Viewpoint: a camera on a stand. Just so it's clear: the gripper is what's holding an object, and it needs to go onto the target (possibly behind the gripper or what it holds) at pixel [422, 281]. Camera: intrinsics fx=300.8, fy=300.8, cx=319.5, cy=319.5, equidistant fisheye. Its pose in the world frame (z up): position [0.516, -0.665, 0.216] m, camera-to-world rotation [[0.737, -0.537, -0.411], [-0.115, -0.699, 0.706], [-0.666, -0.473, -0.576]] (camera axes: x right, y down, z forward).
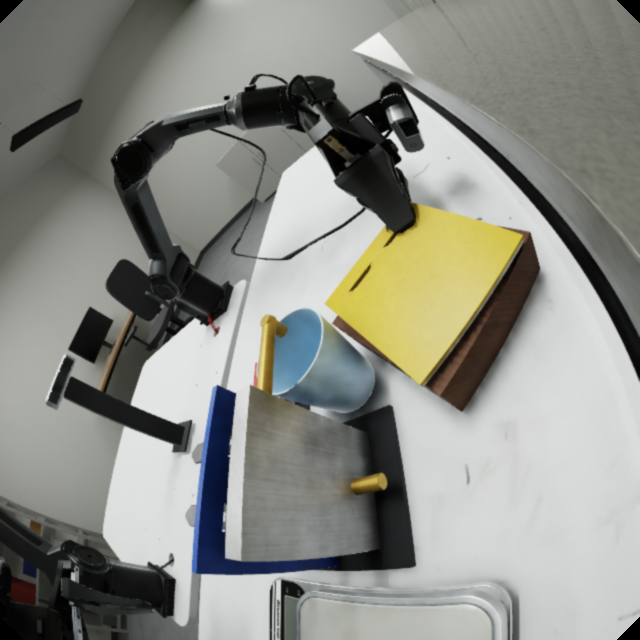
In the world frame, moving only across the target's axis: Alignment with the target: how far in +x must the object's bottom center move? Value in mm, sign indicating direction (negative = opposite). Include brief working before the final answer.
Move right ≈ 0.9 mm, along [0.99, 0.10, 0.00]
Move away from the camera ≈ 0.8 mm, along [-0.10, 0.99, 0.00]
x: 0.9 × 0.99 + 0.8 × -0.1 = 0.8 mm
=> 0.8
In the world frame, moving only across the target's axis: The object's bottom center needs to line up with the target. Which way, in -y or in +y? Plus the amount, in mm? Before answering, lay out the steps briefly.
Move right ≈ 0.9 mm, along [0.99, 0.10, 0.00]
Move away from the camera ≈ 0.8 mm, along [-0.10, 0.99, 0.00]
y: 0.9 × 0.1 + 0.8 × 0.99 = 0.9 mm
=> 0.9 mm +y
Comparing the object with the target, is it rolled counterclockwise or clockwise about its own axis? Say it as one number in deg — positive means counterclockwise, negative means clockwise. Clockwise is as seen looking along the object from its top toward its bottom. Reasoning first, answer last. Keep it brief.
Across its bottom, its midline runs from (367, 340) to (458, 218)
Matched to the target, that would run from (373, 343) to (452, 217)
So it's rolled about 6° clockwise
=> -6
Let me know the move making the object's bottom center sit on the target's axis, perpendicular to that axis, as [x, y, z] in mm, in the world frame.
[0.8, 0.9, 0.0]
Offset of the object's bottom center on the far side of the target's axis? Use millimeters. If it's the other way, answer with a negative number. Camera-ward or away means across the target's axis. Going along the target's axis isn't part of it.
-0.8
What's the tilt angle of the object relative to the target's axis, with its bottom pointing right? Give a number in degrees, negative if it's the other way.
-1
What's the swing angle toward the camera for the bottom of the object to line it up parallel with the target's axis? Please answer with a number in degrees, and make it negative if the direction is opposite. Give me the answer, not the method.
4
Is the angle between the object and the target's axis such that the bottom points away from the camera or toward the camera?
Away
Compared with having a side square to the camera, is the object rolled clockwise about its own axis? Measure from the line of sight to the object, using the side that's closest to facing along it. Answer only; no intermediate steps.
No
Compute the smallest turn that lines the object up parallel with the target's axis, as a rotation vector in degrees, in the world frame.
[-4, -1, 0]
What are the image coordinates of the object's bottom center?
(416, 276)
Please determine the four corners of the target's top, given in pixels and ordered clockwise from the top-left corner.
(406, 213), (531, 231), (440, 396), (330, 323)
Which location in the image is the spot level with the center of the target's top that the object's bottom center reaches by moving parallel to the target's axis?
(421, 283)
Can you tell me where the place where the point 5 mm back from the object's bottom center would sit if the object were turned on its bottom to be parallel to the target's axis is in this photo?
(413, 272)
